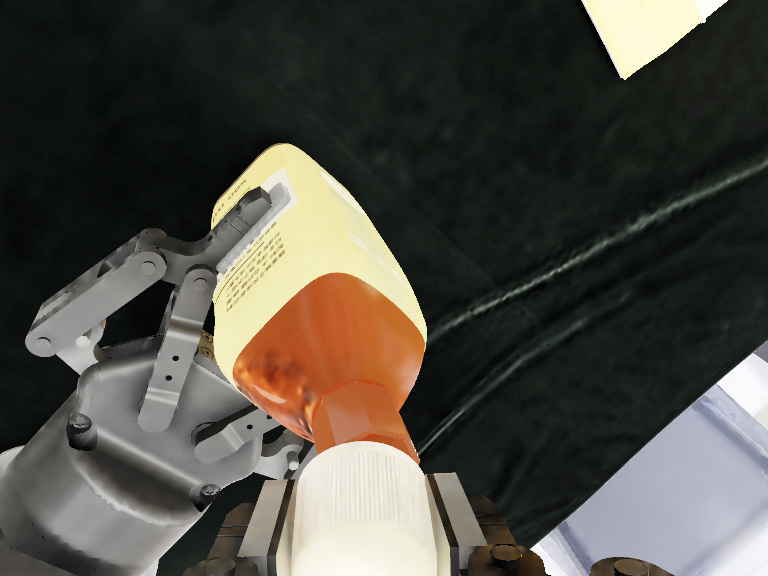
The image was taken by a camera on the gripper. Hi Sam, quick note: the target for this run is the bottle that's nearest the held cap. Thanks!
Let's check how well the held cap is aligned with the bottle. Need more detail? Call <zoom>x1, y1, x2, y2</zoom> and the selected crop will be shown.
<zoom>260, 326, 510, 576</zoom>
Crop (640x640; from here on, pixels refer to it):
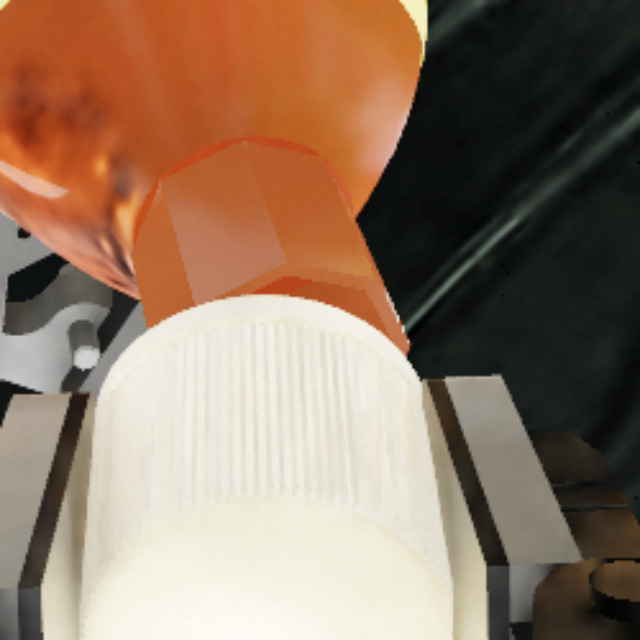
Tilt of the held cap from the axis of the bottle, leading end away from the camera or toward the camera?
away
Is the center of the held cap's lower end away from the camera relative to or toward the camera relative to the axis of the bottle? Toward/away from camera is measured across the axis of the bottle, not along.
toward
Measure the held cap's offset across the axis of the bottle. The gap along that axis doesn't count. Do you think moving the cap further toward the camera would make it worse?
Yes
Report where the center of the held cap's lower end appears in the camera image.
(264, 427)
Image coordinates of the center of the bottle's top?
(288, 366)
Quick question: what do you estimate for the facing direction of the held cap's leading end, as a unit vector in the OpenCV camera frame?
[-0.05, -0.39, 0.92]
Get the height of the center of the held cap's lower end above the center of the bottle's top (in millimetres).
9 mm
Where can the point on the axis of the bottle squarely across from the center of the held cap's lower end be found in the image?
(310, 427)
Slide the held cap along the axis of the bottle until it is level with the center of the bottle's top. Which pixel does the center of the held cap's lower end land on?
(244, 366)
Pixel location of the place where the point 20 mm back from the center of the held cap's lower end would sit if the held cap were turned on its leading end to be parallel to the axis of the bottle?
(317, 597)
